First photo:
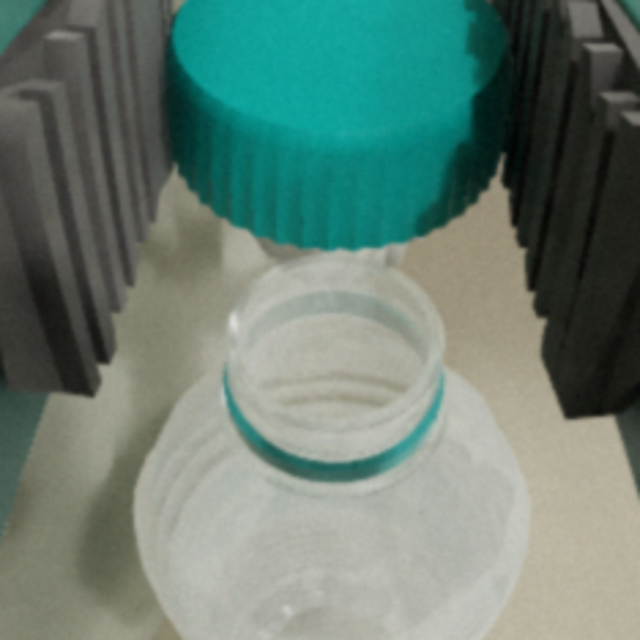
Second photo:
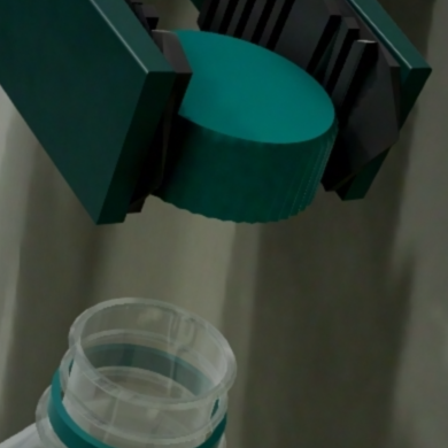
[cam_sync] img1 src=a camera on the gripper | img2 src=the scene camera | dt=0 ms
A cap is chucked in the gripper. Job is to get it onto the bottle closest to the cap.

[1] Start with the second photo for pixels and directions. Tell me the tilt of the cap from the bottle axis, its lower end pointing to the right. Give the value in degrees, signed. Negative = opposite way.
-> -1
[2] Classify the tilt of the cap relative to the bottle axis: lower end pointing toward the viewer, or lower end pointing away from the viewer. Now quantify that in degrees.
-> away, 3 degrees
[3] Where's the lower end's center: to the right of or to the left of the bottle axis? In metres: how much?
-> right, 0.0004 m
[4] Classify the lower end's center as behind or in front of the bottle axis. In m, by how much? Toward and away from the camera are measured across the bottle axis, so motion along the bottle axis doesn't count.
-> in front, 0.0004 m
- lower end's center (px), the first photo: (336, 128)
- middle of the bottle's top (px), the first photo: (334, 333)
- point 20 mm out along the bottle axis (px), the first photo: (335, 236)
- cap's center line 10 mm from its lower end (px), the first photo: (338, 43)
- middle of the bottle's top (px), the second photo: (155, 347)
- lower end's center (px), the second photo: (211, 156)
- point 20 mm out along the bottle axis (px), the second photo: (183, 245)
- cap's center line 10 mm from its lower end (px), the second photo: (230, 96)
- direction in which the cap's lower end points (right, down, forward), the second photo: [-0.29, 0.73, 0.61]
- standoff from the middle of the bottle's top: 0.0359 m
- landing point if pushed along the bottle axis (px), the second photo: (157, 349)
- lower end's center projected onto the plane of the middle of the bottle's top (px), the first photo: (333, 329)
